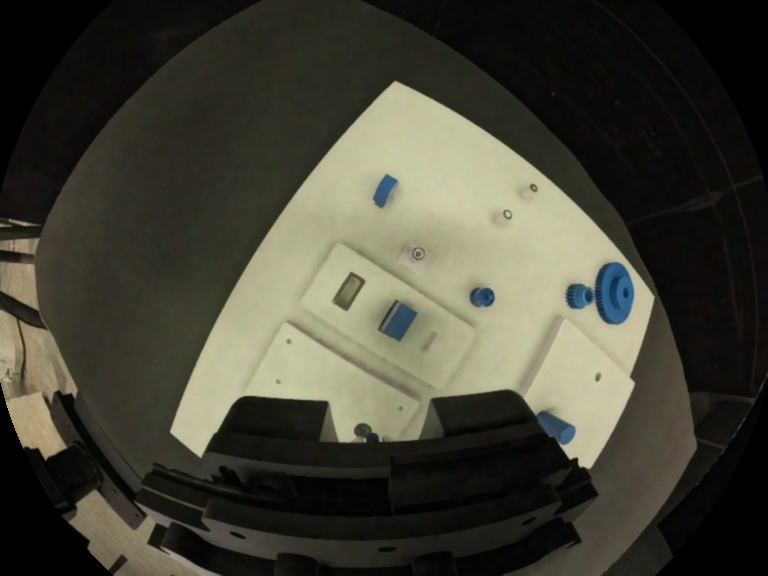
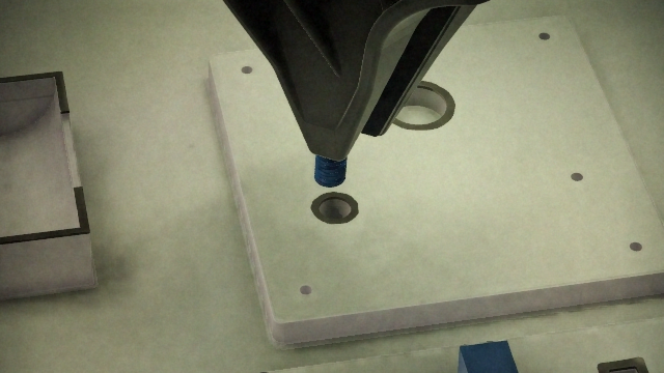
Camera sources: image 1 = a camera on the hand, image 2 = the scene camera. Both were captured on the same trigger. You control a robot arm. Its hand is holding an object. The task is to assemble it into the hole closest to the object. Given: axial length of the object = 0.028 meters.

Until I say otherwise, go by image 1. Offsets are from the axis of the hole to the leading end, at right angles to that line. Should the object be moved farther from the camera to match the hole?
Yes
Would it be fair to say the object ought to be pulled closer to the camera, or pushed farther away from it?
pushed
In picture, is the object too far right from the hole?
Yes
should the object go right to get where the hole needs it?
no
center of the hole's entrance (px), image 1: [362, 431]
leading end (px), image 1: [372, 437]
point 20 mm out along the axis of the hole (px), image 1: [363, 444]
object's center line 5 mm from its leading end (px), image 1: [372, 441]
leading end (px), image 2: [329, 177]
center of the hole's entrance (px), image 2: [335, 207]
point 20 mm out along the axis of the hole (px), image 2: [337, 154]
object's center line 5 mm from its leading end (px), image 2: [330, 164]
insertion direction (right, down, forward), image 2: [-0.03, 0.72, 0.69]
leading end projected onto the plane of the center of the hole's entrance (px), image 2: [328, 225]
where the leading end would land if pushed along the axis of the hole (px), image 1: [371, 426]
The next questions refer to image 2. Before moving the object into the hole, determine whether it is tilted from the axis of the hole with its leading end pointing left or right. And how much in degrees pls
left, 2°
